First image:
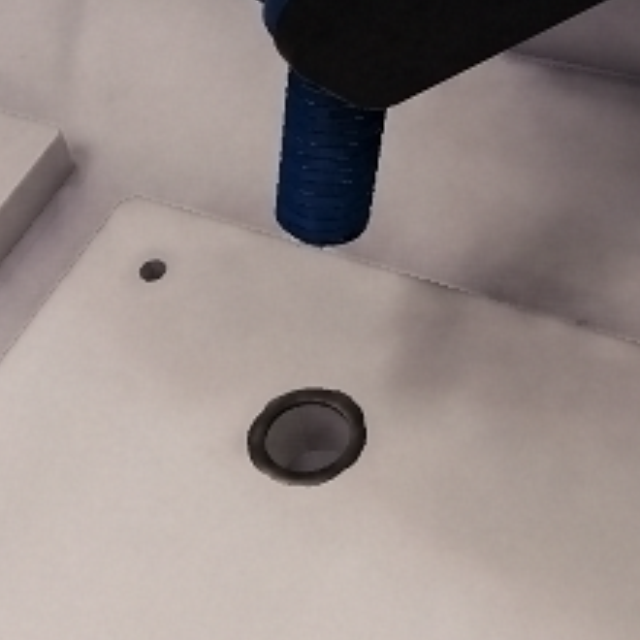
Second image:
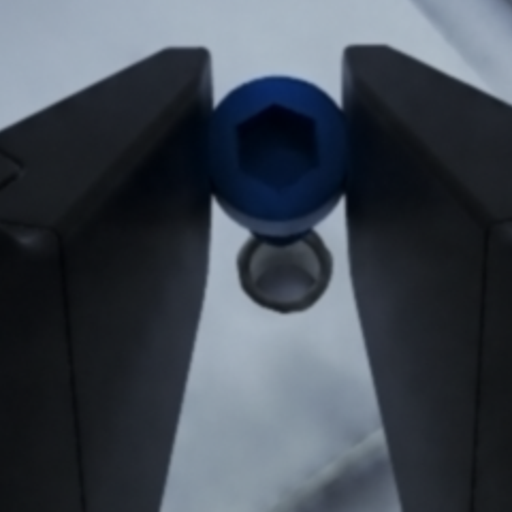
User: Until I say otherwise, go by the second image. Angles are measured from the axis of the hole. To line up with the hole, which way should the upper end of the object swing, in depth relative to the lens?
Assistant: Away from the lens
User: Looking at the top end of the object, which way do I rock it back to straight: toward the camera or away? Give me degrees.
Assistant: Away from the camera, 15.0°
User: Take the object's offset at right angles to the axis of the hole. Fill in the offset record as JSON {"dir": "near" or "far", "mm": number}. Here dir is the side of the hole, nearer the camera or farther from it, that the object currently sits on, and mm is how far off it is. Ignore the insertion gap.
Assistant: {"dir": "near", "mm": 6}
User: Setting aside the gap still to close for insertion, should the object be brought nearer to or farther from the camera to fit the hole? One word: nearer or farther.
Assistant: farther
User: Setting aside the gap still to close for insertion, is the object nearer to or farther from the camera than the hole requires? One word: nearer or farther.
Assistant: nearer
